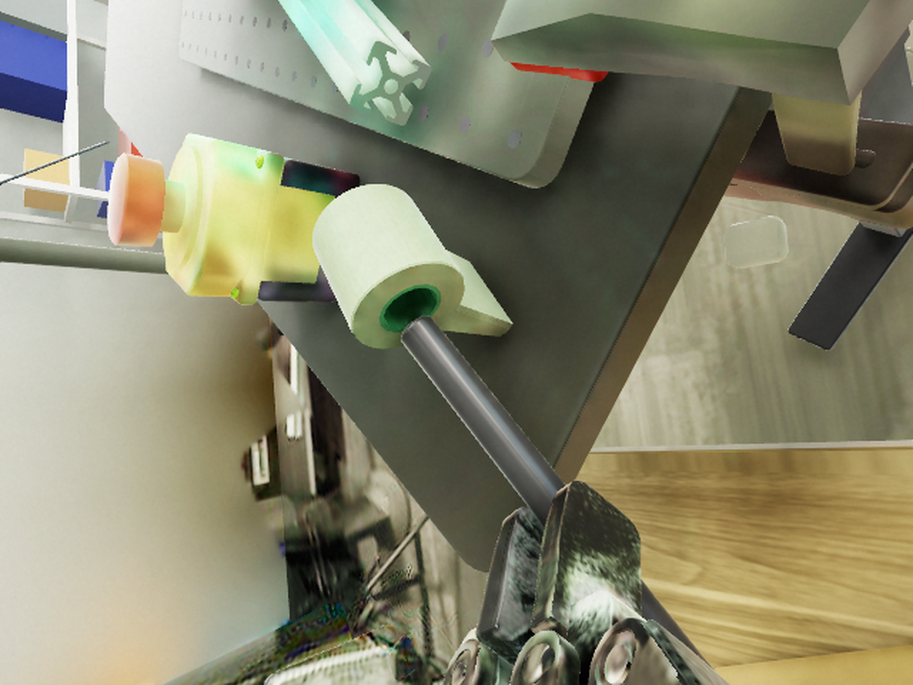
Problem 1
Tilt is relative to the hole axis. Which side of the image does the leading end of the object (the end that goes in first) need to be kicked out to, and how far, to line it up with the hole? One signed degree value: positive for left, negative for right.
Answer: -8°
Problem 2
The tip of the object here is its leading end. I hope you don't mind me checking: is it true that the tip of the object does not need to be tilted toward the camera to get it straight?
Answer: Yes
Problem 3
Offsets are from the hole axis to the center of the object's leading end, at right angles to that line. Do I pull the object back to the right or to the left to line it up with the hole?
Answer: right
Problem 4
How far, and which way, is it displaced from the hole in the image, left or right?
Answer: 1.6 mm left
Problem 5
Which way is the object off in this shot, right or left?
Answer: It's off to the left.
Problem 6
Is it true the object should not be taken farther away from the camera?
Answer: Yes
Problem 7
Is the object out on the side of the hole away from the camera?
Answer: Yes
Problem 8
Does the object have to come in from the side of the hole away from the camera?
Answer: Yes
